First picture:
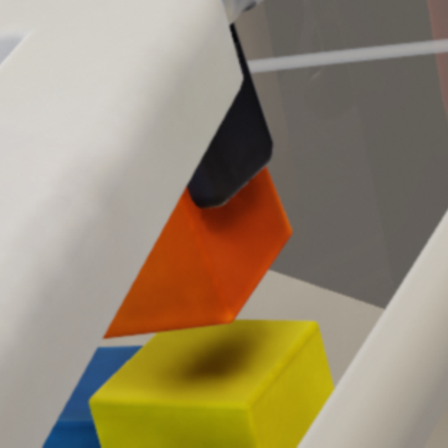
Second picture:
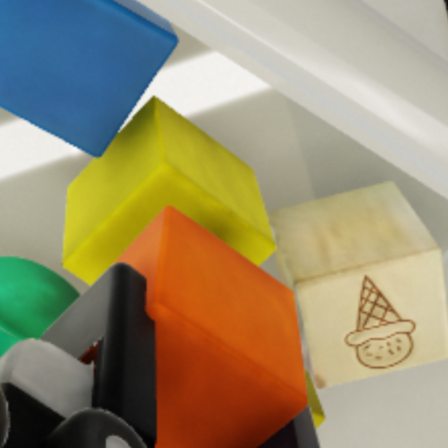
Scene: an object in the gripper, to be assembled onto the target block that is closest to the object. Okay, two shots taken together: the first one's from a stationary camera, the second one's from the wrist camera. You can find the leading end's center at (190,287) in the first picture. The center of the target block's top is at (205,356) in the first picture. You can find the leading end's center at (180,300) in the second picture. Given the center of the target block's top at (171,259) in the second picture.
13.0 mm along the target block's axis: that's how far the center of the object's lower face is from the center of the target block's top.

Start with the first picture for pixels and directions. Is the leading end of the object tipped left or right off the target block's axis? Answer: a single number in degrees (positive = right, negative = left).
7.5
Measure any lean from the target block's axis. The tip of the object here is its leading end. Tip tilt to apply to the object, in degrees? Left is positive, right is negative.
+7.5°
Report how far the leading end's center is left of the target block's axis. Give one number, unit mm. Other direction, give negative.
-0.3
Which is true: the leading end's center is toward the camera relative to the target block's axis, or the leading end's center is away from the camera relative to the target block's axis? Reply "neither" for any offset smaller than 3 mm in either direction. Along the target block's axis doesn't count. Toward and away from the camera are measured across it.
neither
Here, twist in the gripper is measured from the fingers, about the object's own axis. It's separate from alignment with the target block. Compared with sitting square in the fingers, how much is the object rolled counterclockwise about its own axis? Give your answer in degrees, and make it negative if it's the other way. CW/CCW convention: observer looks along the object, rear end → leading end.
4.6
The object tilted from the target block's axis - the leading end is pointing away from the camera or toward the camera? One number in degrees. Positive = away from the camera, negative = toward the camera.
1.2
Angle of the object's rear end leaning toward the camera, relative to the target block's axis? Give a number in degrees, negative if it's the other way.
1.2
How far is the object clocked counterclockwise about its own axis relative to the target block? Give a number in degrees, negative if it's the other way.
4.1
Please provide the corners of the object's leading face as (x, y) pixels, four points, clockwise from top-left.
(151,252), (296,232), (233,325), (80,344)
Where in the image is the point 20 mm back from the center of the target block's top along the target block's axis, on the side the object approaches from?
(180,250)
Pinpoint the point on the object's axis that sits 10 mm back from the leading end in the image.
(170,236)
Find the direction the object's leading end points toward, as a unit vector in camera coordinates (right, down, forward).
[0.31, 0.88, 0.36]
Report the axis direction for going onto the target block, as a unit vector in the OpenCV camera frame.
[0.19, 0.93, 0.33]
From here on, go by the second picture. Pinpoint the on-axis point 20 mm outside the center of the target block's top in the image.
(183,326)
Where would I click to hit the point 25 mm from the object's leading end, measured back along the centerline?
(177,402)
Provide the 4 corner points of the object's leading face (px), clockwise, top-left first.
(168,200), (298,289), (191,389), (66,311)
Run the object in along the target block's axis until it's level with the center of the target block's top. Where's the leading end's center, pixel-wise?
(172,259)
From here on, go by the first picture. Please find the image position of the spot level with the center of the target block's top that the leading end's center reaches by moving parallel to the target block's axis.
(206,356)
